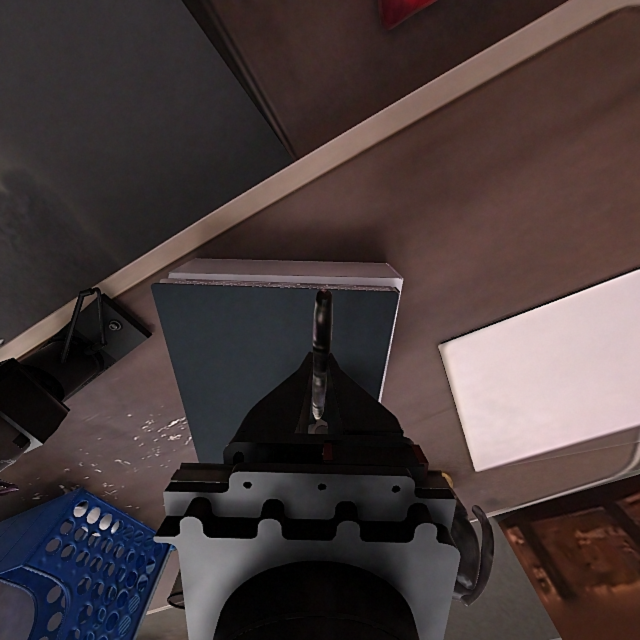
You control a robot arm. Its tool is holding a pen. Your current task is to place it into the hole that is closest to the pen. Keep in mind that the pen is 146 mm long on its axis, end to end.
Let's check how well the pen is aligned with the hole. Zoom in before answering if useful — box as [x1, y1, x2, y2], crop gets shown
[260, 380, 360, 480]
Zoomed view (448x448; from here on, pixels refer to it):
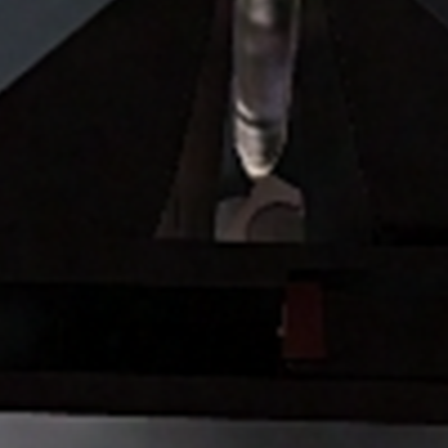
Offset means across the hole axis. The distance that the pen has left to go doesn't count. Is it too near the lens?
Yes
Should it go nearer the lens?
No
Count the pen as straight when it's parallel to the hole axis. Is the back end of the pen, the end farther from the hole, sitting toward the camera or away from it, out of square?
Toward the camera
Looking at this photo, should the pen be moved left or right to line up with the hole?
It should be moved right.
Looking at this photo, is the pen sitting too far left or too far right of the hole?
It's sitting too far left.
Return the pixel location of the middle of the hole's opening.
[280, 237]
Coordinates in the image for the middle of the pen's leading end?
[258, 171]
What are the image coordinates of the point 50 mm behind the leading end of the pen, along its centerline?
[265, 50]
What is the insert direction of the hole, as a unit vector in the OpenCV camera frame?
[-0.03, 0.75, 0.66]
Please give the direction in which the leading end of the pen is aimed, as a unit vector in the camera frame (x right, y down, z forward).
[-0.03, 0.69, 0.73]
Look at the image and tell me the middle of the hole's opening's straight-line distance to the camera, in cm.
27.1 cm
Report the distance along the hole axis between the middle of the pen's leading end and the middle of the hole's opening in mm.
32.2 mm
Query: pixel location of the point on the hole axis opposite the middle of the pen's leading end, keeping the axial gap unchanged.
[287, 165]
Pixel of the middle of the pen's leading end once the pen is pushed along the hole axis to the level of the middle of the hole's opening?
[254, 243]
